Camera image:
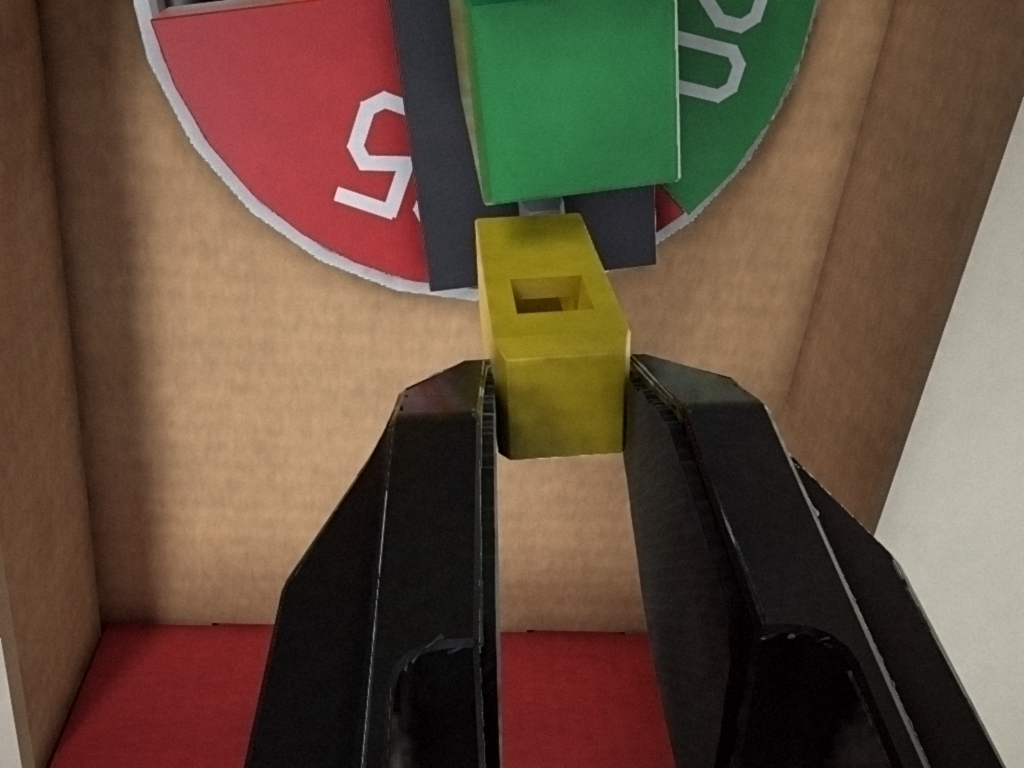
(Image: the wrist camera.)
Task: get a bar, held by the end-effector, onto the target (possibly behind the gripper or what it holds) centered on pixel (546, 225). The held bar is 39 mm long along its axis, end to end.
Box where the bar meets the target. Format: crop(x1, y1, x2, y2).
crop(400, 130, 640, 370)
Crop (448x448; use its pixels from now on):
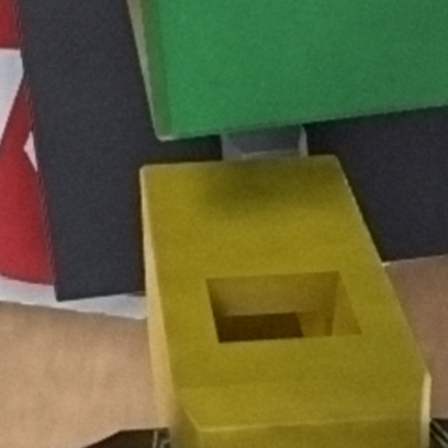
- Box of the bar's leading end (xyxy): [139, 153, 336, 344]
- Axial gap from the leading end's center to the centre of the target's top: 23.0 mm
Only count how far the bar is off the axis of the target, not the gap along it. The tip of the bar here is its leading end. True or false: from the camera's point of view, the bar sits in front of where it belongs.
True
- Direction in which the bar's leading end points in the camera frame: [-0.08, -0.48, 0.87]
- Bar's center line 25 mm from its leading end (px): [280, 406]
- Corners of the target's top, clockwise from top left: [236, 150], [304, 142], [309, 207], [241, 215]
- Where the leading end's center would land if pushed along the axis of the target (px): [211, 149]
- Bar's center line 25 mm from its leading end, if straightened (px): [284, 400]
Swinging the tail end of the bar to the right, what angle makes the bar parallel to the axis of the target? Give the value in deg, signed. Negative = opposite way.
1
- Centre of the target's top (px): [273, 178]
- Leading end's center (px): [240, 250]
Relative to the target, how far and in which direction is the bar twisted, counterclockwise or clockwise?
It's twisted 3° clockwise.
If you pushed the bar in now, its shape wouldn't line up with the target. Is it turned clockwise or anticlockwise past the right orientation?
It's turned clockwise past it.
